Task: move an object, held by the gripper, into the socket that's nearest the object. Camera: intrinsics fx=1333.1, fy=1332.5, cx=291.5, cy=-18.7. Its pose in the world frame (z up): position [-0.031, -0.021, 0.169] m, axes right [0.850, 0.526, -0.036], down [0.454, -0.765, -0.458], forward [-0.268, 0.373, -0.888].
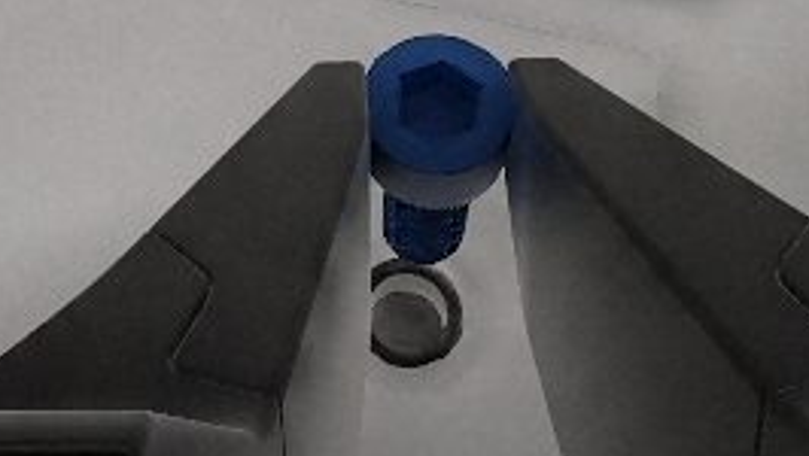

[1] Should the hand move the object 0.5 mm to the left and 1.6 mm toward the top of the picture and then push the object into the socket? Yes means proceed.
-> No. That move goes the wrong way. Tilt the object's back end 4° toward the bottom of the picture, pivoting on its leading end. Move the object 0.5 mm to the left and 1.6 mm toward the bottom of the picture. Then guide it straight in.
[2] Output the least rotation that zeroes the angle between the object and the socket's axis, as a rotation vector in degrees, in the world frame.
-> [3, 2, 0]
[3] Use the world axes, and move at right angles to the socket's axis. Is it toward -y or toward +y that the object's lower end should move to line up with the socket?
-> -y
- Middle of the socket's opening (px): (407, 312)
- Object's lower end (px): (423, 226)
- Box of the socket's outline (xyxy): [367, 272, 447, 352]
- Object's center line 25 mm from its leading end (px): (436, 115)
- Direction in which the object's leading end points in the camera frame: [0.04, 0.52, 0.86]
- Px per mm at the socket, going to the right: 8.7
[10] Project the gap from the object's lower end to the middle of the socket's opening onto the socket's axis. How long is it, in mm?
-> Hard to tell when looking along the axis: probably 16 to 33 mm. A look from the side would help.
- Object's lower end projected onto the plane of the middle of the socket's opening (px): (410, 298)
